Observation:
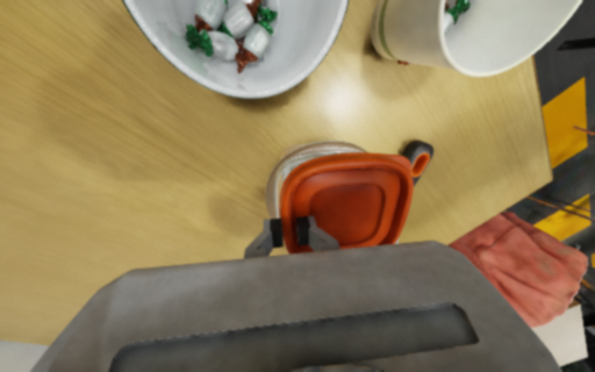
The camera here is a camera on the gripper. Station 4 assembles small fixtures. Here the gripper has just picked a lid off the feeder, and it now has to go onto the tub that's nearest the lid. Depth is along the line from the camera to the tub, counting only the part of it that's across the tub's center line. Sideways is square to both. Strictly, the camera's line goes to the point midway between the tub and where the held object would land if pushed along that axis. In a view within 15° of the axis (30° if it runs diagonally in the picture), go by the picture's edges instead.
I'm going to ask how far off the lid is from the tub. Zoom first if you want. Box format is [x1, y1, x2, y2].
[200, 40, 460, 300]
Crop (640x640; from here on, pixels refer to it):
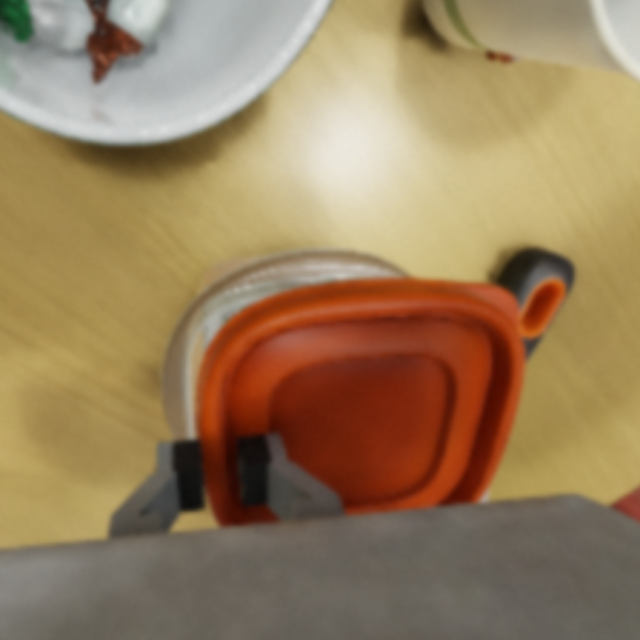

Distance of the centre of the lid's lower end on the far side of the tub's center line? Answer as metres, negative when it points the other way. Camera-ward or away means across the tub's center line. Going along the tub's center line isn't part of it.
-0.0052

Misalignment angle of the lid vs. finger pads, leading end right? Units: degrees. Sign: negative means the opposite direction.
0

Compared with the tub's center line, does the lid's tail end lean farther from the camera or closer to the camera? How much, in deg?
4° closer

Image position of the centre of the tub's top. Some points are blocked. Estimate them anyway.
(312, 404)

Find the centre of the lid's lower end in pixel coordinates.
(356, 422)

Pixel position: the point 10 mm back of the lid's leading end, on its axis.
(366, 438)

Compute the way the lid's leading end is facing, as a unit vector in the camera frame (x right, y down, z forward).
[-0.11, -0.48, 0.87]

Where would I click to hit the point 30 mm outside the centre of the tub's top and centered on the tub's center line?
(334, 453)

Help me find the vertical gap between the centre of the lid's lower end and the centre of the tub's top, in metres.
0.0256

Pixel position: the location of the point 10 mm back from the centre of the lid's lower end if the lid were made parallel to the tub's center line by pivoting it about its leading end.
(366, 439)

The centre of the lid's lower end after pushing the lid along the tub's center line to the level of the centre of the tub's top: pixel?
(335, 383)
